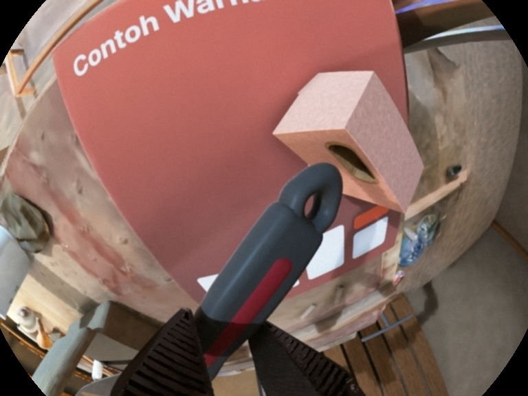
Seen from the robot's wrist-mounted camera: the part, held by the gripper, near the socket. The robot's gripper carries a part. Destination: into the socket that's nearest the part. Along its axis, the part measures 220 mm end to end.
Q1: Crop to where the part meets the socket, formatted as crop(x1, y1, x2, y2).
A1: crop(100, 60, 420, 380)
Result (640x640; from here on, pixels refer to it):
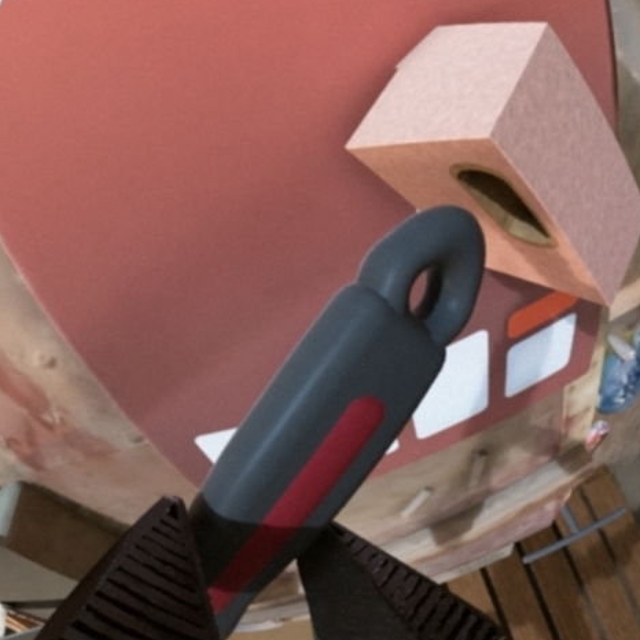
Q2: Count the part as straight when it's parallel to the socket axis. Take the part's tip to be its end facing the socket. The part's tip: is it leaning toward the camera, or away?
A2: away
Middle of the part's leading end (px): [467, 212]
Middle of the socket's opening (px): [506, 208]
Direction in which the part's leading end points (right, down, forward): [0.56, -0.82, 0.10]
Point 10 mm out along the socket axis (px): [486, 246]
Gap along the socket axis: 5.8 mm
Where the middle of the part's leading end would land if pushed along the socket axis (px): [479, 191]
